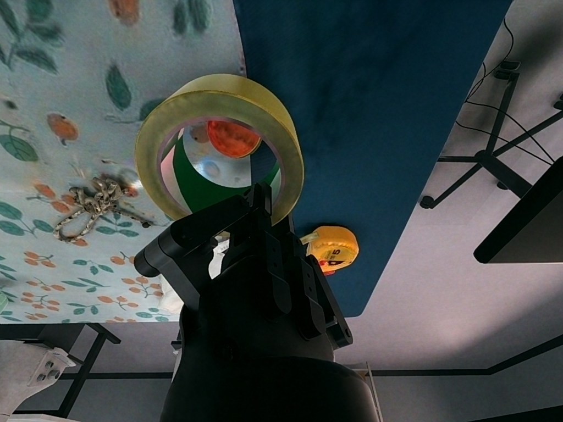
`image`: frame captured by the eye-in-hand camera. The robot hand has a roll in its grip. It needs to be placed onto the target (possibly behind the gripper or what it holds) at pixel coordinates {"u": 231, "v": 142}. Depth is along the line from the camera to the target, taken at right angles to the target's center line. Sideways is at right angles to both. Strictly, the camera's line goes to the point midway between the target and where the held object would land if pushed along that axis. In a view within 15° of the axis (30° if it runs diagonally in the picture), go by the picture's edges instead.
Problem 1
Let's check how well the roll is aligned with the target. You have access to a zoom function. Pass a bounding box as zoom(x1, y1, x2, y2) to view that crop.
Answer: zoom(140, 50, 330, 240)
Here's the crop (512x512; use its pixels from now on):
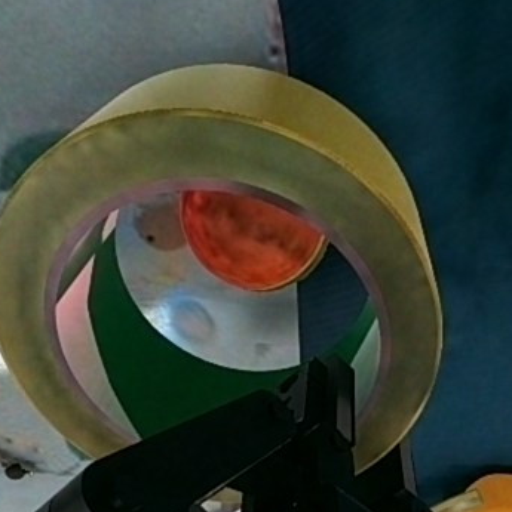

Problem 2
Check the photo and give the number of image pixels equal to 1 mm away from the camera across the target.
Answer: 3.0

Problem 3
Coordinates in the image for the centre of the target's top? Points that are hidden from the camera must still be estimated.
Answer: [246, 248]

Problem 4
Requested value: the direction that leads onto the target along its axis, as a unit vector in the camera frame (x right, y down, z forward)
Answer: [-0.01, -0.68, 0.73]

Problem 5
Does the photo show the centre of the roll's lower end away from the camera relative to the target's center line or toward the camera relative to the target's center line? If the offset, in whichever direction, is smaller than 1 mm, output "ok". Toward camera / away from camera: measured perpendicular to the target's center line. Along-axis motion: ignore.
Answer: Away

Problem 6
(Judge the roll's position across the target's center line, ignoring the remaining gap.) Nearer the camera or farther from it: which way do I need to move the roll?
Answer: Nearer the camera.

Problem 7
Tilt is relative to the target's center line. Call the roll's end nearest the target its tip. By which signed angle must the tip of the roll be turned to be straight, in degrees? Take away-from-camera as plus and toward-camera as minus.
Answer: -4°

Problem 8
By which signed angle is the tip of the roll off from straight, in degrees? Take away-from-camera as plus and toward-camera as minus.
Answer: +4°

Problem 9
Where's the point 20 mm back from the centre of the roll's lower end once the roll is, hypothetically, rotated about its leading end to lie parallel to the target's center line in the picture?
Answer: [236, 301]

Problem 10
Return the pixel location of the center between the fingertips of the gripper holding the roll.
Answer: [345, 416]

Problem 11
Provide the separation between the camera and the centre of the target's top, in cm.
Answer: 20.2 cm

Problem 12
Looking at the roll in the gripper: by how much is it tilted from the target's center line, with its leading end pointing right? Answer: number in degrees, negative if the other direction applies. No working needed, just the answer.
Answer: 0

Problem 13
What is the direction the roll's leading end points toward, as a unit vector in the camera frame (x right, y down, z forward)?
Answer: [-0.04, -0.63, 0.78]
